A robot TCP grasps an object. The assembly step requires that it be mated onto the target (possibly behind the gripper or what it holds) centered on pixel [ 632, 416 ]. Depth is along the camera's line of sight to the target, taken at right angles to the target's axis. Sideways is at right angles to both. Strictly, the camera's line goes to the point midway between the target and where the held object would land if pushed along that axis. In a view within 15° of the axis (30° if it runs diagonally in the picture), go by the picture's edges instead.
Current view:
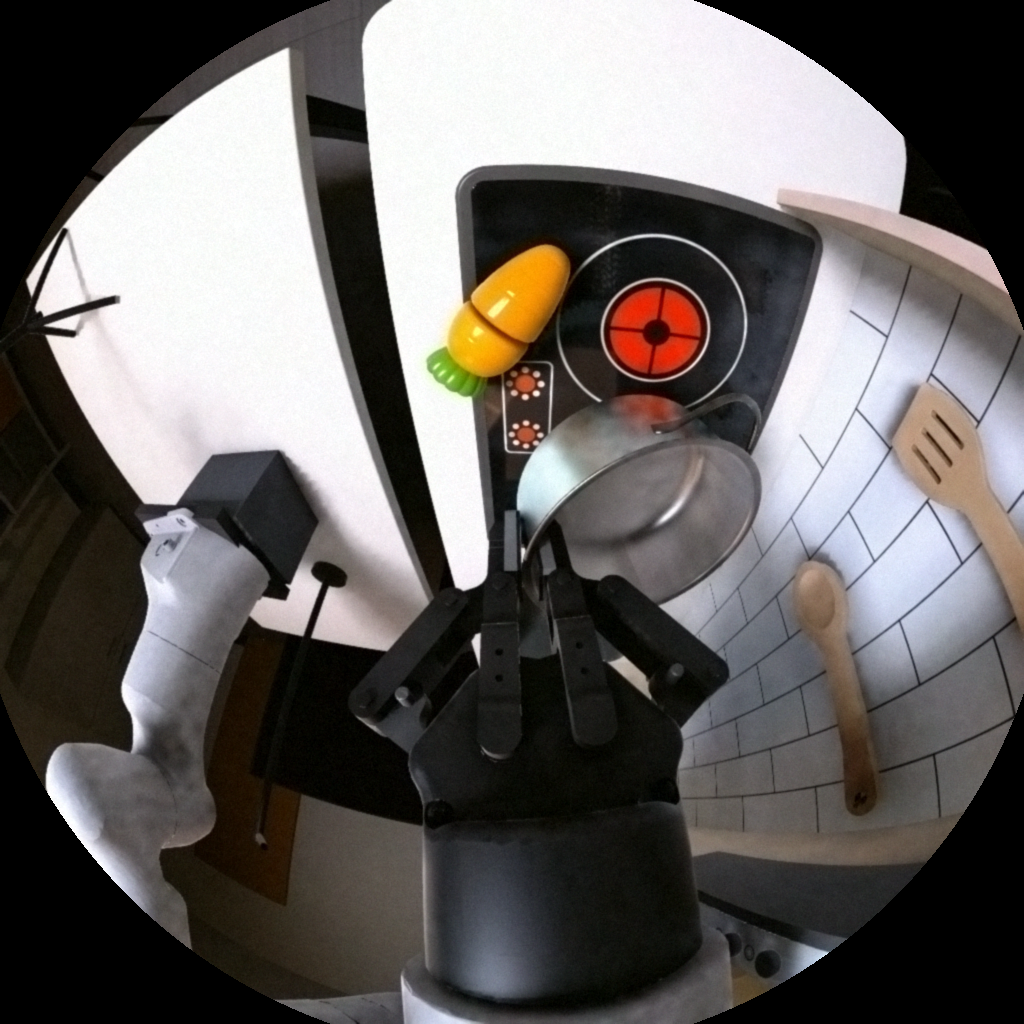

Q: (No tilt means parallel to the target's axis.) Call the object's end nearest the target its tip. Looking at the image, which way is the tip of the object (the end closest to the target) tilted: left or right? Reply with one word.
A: left

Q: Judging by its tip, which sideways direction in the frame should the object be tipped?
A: Right

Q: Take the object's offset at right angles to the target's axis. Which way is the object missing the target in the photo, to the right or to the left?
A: It's missing it to the left.

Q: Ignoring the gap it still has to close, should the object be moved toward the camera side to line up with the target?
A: Yes

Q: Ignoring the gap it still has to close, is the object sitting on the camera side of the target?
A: No

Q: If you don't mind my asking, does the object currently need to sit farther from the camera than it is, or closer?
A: closer
